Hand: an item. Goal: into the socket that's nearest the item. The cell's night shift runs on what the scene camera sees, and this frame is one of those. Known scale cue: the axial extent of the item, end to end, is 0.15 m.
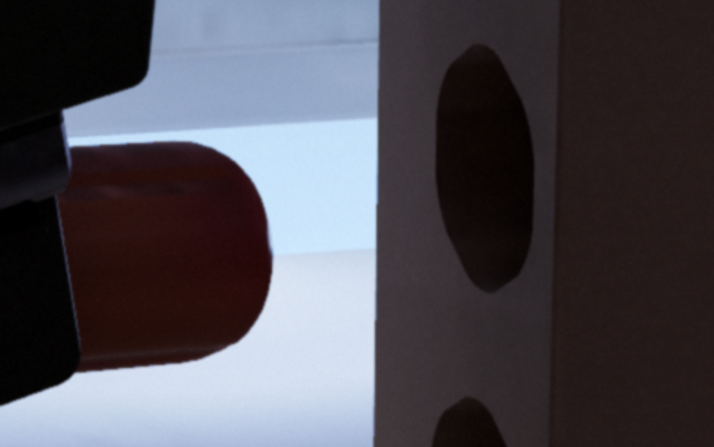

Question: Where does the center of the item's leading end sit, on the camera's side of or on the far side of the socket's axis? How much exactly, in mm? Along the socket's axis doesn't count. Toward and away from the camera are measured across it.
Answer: 0.7 mm to the far side

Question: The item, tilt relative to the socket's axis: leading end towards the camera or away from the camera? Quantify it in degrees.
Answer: 11.5 degrees away

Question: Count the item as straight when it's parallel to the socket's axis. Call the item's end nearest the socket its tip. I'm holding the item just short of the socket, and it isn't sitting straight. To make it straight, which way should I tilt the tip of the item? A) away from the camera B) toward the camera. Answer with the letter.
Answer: B

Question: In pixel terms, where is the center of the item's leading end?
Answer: (243, 247)

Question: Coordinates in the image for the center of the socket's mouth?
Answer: (483, 168)

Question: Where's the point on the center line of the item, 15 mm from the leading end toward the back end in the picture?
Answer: (144, 254)

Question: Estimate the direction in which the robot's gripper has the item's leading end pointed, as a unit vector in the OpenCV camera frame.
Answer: [0.82, -0.07, 0.57]

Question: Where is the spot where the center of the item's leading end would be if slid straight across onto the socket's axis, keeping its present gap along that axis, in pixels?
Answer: (240, 189)

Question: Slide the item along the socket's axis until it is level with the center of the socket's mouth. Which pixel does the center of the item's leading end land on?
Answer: (486, 225)
